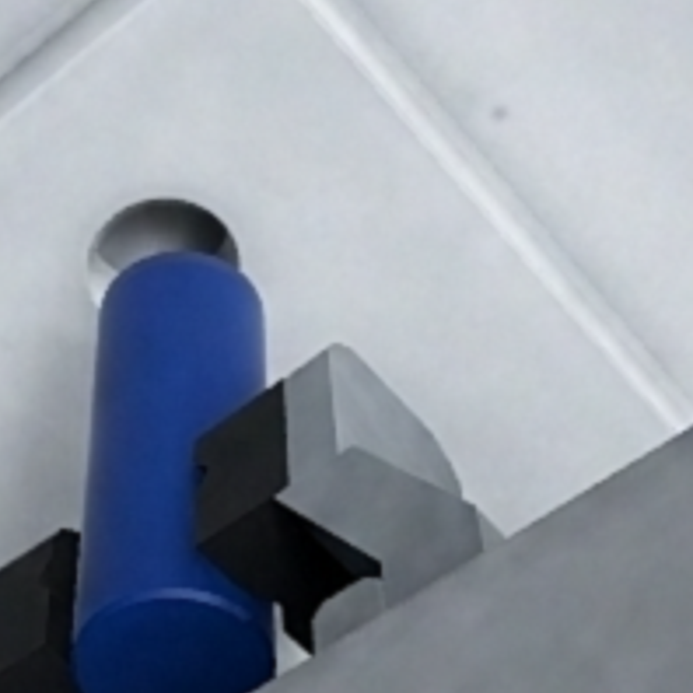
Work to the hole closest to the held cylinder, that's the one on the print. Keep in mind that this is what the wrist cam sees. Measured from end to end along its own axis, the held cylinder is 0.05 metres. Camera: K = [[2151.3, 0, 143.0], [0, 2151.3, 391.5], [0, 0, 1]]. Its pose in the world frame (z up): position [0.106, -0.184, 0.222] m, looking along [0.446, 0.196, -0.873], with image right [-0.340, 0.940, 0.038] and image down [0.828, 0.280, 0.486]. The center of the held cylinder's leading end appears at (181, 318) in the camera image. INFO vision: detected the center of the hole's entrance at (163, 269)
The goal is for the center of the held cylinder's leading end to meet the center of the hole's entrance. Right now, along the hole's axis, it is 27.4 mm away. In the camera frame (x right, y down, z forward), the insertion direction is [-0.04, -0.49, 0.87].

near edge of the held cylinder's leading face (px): (173, 248)
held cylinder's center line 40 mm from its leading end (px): (175, 588)
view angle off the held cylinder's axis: 33.9°
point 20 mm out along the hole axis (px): (172, 354)
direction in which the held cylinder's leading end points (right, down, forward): [0.03, -0.59, 0.81]
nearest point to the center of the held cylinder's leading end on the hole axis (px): (175, 389)
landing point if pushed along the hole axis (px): (168, 204)
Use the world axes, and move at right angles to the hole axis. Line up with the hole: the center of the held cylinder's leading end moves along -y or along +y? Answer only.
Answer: +y
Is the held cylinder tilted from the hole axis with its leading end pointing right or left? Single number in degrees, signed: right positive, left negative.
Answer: 4.5
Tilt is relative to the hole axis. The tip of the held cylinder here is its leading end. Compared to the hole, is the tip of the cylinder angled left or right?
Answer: Right.
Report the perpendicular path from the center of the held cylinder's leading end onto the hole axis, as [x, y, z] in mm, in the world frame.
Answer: [7.6, 2.2, 0.0]
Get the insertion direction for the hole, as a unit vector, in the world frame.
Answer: [0.00, 0.00, -1.00]
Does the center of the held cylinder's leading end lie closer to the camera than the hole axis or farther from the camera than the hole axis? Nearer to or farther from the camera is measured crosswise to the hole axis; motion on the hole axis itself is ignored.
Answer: closer
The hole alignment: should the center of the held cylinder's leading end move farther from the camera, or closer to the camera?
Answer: farther
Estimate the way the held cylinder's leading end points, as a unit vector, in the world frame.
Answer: [-0.13, 0.02, -0.99]
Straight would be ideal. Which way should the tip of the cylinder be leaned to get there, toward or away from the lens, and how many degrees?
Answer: Away from the lens, 6.3°
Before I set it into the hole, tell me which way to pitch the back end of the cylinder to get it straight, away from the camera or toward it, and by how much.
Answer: Toward the camera by 6.3°
